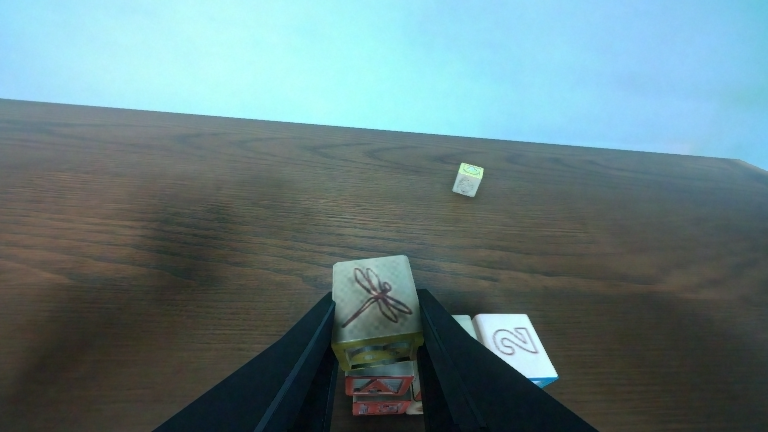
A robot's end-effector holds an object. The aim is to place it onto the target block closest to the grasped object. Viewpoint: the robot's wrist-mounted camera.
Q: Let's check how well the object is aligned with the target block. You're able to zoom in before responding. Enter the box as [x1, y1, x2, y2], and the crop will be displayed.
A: [300, 270, 450, 420]
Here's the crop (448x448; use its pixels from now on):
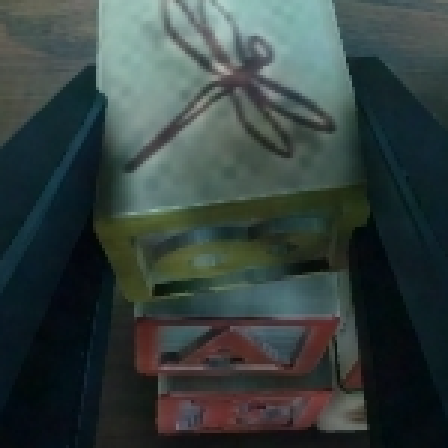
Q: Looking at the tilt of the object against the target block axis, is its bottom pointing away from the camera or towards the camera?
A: away
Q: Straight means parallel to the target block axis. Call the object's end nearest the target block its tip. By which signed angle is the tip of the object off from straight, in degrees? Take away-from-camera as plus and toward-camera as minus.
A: +4°
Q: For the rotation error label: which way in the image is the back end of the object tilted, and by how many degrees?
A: Left, 6°
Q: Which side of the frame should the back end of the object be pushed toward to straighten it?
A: Right
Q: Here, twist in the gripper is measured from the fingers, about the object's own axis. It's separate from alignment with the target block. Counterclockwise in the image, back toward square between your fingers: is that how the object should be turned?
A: No
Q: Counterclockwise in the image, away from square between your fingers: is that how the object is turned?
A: Yes
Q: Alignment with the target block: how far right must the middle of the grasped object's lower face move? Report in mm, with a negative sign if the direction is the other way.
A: 2.3
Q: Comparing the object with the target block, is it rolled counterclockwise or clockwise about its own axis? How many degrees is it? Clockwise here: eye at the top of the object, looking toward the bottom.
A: 6° counterclockwise
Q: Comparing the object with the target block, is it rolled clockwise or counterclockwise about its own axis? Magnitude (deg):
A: 6° counterclockwise
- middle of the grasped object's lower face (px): (230, 170)
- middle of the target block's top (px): (239, 208)
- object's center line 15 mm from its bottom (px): (227, 124)
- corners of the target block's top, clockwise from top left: (154, 115), (320, 119), (341, 320), (137, 320)
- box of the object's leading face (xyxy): [128, 64, 354, 305]
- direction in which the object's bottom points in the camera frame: [0.01, 0.72, 0.69]
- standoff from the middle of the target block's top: 13.1 mm
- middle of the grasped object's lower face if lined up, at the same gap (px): (246, 171)
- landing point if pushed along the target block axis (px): (224, 208)
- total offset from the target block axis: 2.4 mm
